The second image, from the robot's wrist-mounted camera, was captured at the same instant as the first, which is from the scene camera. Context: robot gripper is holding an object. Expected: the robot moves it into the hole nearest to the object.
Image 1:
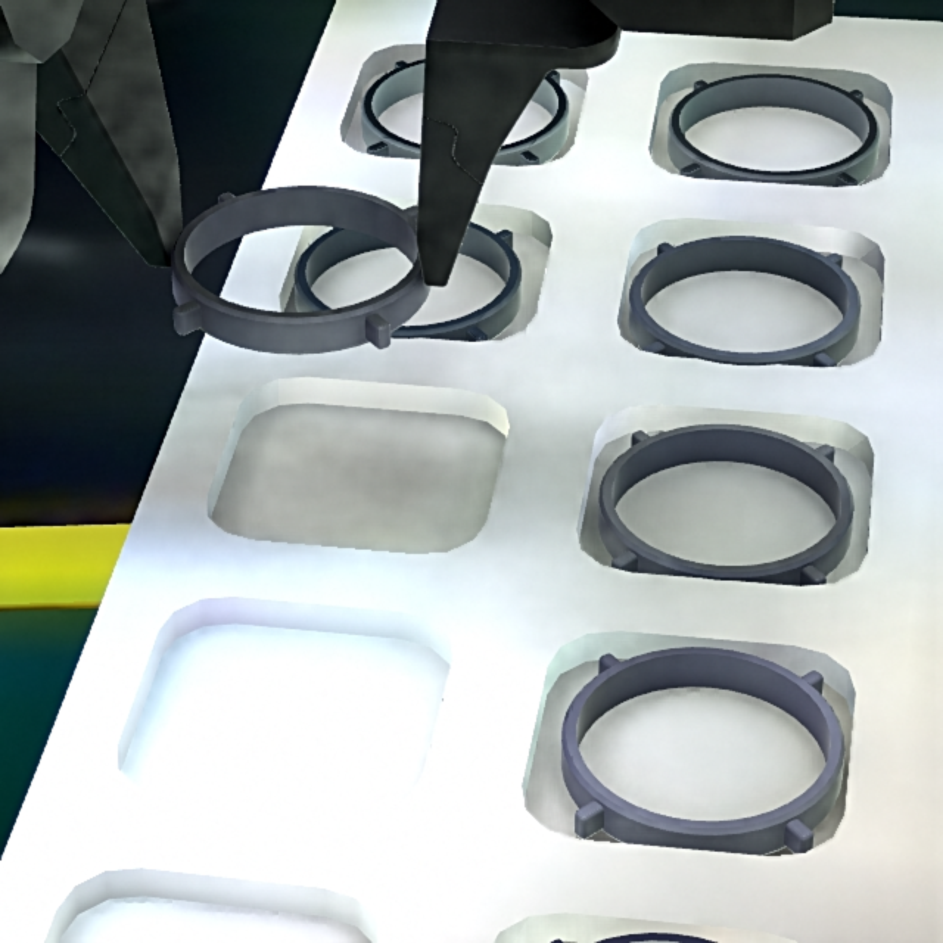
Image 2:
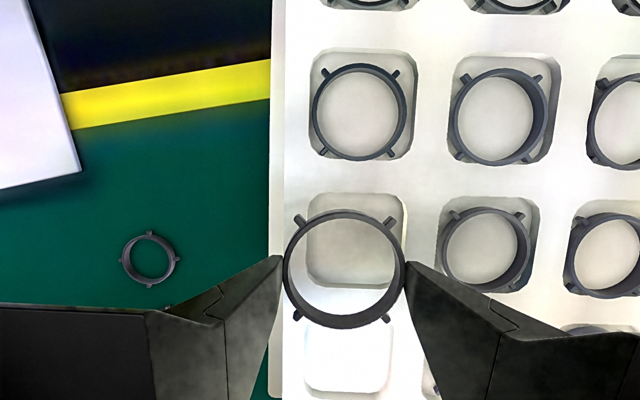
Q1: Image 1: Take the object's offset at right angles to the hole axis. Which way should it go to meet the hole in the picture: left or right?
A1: Right
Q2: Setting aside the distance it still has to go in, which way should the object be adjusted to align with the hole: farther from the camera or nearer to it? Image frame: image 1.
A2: Nearer
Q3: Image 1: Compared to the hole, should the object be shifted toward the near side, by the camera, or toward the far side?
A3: Toward the near side, 2.9 mm.
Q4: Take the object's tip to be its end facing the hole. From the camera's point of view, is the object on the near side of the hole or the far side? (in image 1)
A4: The far side.
